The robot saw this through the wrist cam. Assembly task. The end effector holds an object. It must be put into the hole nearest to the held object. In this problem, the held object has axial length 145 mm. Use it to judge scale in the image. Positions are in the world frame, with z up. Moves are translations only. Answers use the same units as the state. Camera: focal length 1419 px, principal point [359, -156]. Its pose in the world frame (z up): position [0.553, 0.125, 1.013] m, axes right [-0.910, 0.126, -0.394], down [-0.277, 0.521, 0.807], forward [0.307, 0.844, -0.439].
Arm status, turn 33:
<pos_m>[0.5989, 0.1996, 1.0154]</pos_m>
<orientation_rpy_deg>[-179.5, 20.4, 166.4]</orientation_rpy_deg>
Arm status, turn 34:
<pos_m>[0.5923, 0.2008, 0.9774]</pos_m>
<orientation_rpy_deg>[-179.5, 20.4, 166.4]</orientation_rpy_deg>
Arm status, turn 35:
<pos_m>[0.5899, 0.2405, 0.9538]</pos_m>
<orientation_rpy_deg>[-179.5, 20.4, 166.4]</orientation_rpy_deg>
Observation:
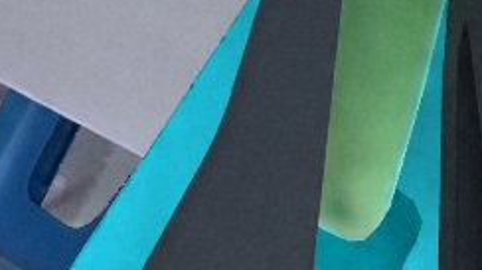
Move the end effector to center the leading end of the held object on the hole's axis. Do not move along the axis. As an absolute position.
[0.5885, 0.2407, 0.9534]
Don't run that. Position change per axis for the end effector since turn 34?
[-0.0024, 0.0397, -0.0236]
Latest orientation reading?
[-179.5, 20.4, 166.4]
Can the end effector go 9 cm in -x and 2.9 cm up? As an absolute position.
[0.4999, 0.2405, 0.9828]
